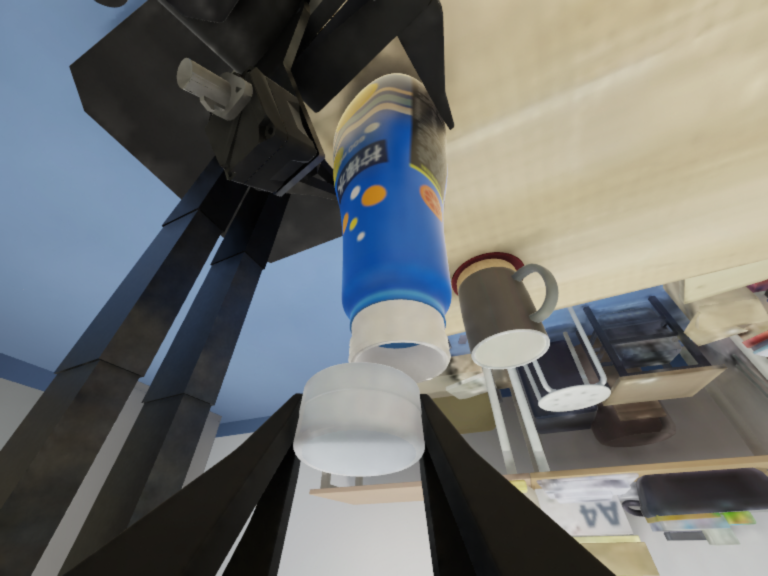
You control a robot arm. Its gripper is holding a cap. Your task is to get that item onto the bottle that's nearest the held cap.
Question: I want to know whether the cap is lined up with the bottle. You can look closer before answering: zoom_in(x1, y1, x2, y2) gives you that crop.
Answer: zoom_in(220, 276, 520, 576)
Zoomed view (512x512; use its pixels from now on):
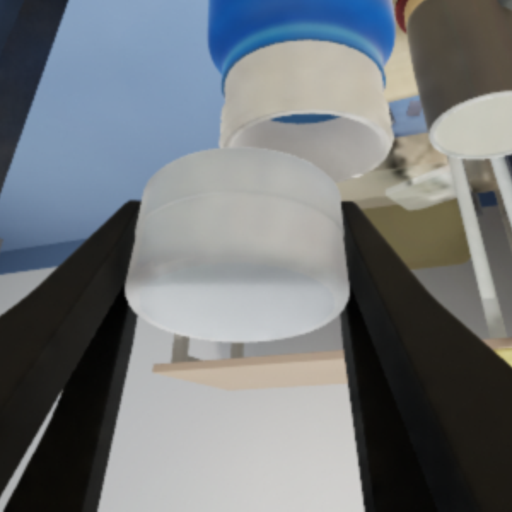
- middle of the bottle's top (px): (306, 152)
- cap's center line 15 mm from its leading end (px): (239, 277)
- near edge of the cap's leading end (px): (238, 144)
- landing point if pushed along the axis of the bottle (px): (243, 176)
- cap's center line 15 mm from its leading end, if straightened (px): (240, 281)

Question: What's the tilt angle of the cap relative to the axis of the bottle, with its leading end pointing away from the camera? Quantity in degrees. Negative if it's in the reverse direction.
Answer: 8

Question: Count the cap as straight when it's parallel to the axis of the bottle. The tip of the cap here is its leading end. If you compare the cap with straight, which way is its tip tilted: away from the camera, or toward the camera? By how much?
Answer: Away from the camera, 8 degrees

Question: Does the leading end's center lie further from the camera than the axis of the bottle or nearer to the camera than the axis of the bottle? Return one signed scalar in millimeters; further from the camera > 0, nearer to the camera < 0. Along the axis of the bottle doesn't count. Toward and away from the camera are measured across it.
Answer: 11.0

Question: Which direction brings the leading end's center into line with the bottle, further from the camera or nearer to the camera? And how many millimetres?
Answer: 11.0 mm nearer
